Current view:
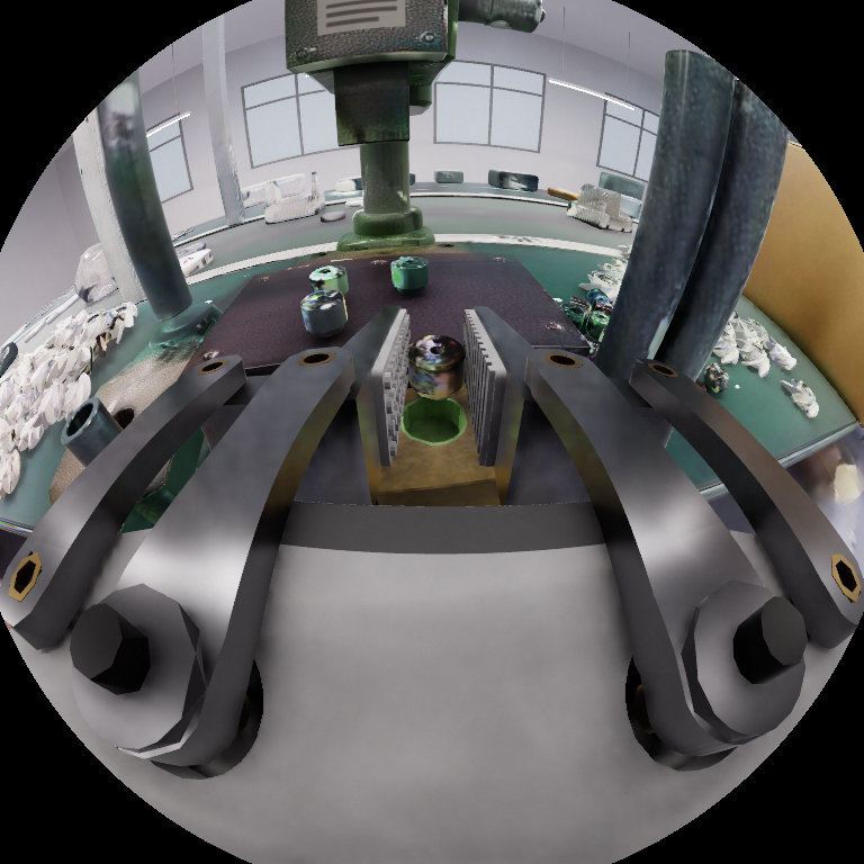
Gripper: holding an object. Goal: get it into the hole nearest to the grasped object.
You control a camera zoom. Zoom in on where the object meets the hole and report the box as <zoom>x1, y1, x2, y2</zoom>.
<zoom>340, 310, 500, 470</zoom>
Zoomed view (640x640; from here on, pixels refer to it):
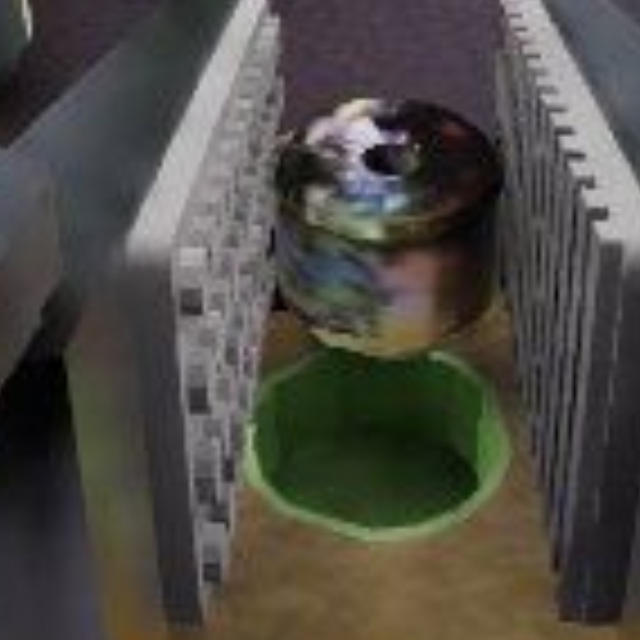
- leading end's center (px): (387, 311)
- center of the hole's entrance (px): (375, 432)
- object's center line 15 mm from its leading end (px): (389, 174)
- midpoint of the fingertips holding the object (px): (389, 125)
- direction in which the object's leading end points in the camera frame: [0.00, 0.63, 0.78]
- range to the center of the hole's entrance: 10.9 cm
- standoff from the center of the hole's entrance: 4.2 mm
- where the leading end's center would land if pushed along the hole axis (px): (387, 346)
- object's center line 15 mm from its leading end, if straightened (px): (390, 172)
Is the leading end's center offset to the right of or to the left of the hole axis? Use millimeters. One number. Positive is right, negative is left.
0.9
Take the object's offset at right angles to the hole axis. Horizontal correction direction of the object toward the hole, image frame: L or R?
L
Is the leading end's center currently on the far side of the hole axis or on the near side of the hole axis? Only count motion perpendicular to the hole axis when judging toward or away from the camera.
far side
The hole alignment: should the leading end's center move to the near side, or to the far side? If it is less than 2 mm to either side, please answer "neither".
near side
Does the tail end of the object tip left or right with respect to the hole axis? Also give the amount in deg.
0 deg
